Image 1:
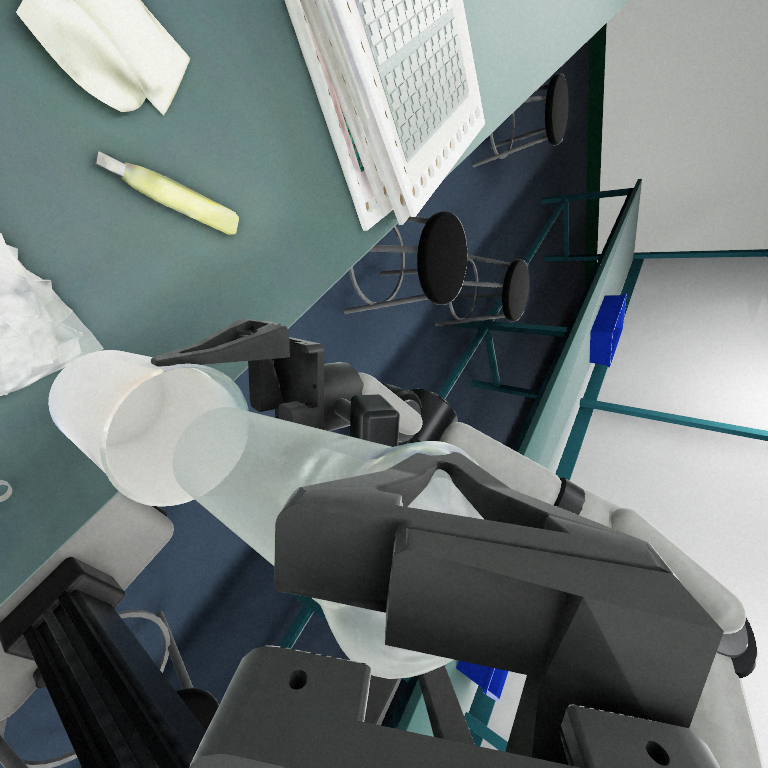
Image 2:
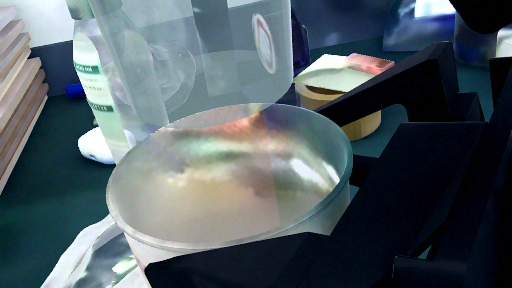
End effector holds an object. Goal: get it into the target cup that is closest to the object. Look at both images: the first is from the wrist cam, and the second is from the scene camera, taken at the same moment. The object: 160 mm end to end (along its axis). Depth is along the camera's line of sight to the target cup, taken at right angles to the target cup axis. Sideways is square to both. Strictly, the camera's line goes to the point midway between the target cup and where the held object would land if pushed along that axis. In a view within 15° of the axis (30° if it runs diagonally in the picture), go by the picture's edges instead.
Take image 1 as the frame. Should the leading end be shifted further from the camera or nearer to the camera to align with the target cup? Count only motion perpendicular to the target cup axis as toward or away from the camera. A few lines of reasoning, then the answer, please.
Image 1: leading end at [219, 451], target cup at [186, 435]
Image 2: leading end at [211, 84], target cup at [228, 161]
Let g be the gap along the axis, d the offset away from image 1's camera, and s the offset downward in image 1
s ≈ 0.1 mm
In image 1 it looks 19.4 mm out along the axis: 0.52 g + 0.86 d = 19.4
In image 2 it looks 25.0 mm out along the axis: 0.84 g - 0.53 d - 0.08 s = 25.0
Solving: g = 31.9 mm, d = 3.3 mm
Answer: Nearer
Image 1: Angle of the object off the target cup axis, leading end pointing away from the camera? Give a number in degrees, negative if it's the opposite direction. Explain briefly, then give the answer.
Leading end at [219, 451]
50 mm back along its center line: [277, 480]
If it were straight, that would be at [274, 479]
The difference has a component of 2.3 px further from the camera
At about 1.47 px/mm, that's 2.3 / 1.47 = 1.6 mm
Its tail end leans asin(1.6 / 50) = 2° that way, so its leading end points nearer to the camera
Answer: -2
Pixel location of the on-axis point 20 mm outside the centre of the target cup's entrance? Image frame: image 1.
[203, 443]
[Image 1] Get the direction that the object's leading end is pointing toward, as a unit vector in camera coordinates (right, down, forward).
[-0.81, -0.18, 0.56]
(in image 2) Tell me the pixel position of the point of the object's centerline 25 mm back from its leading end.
[195, 8]
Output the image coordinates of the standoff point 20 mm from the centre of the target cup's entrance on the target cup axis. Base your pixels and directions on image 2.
[217, 112]
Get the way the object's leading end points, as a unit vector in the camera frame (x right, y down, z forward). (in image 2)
[0.15, 0.82, 0.55]
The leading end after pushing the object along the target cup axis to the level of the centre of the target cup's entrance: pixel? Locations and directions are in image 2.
[230, 166]
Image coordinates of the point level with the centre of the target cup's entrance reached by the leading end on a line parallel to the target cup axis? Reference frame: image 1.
[191, 437]
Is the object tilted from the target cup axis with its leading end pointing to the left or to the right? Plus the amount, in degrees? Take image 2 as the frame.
Left, 1°
